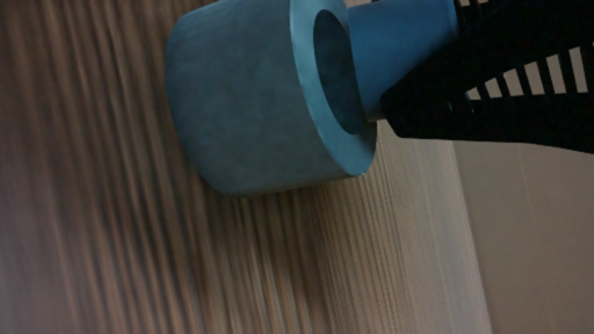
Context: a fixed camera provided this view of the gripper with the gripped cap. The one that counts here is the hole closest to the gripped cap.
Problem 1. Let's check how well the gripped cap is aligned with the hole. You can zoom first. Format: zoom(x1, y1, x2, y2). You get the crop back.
zoom(230, 0, 430, 200)
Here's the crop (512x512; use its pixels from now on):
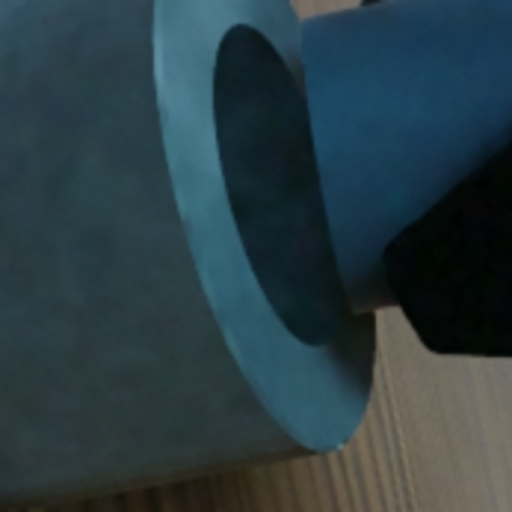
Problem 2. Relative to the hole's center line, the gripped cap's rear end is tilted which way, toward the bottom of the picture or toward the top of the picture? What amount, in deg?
Down, 5 deg
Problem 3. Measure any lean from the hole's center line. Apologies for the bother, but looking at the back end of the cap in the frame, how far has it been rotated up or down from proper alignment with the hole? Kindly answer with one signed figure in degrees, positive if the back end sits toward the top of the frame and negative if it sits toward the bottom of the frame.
-5°
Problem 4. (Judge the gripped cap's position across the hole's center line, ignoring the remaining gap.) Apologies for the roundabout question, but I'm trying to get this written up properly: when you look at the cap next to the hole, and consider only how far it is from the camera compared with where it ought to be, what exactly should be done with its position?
Move it farther from the camera
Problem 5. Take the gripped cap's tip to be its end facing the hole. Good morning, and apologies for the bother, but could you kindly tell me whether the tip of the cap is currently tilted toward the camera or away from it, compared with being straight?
Toward
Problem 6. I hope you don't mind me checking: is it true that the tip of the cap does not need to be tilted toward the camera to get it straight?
Yes
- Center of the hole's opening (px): (284, 186)
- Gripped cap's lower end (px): (331, 167)
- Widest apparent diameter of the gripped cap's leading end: 299 px
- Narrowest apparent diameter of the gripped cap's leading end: 24 px
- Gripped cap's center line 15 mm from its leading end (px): (469, 140)
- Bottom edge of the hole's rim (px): (325, 344)
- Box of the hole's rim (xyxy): [212, 24, 343, 346]
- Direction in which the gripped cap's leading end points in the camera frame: [-0.96, 0.15, 0.22]
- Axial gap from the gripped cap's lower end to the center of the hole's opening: 6.3 mm
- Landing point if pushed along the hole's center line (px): (278, 183)
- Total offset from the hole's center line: 1.8 mm
